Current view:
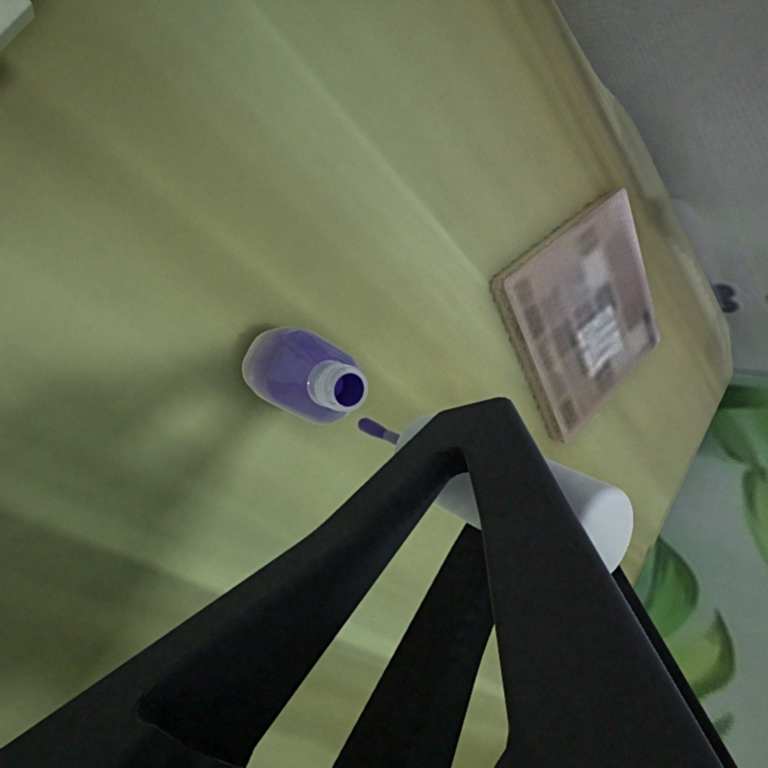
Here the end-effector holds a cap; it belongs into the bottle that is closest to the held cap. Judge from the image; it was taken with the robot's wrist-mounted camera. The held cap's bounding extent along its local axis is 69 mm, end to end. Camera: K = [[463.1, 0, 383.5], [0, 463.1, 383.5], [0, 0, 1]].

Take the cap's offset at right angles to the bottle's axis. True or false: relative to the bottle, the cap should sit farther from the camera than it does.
False
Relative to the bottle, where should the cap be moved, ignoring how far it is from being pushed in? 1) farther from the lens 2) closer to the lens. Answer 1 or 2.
2
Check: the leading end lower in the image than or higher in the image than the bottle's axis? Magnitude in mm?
7.1 mm lower
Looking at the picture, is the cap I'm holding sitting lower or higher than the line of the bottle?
lower
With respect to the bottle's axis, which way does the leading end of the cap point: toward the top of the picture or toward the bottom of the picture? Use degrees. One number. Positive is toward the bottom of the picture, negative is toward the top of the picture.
-1
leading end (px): [362, 423]
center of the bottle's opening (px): [349, 390]
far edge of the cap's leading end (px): [368, 425]
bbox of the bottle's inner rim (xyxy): [334, 373, 363, 406]
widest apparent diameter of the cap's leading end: 15 px
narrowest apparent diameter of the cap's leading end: 13 px
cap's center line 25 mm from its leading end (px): [419, 450]
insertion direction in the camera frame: [-0.53, -0.14, 0.83]
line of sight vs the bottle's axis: 30 degrees
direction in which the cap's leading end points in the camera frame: [-0.53, -0.16, 0.83]
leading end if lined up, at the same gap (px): [360, 393]
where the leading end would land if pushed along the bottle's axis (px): [351, 418]
